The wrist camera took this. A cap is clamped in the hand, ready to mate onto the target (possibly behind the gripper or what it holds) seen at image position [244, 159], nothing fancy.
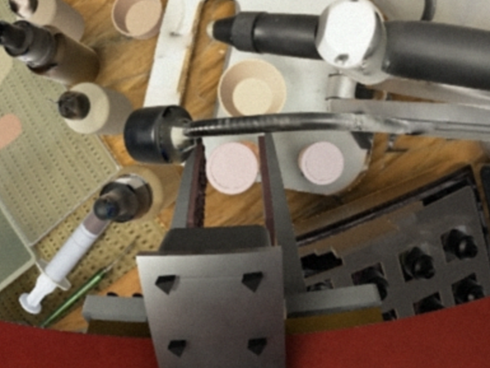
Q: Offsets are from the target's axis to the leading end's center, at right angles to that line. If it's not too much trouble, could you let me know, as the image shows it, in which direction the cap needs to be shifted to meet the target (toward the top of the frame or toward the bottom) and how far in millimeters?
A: Toward the top of the frame, 2 mm

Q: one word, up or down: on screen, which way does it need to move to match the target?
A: up

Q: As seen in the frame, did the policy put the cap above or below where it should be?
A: Below

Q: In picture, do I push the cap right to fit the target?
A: Yes
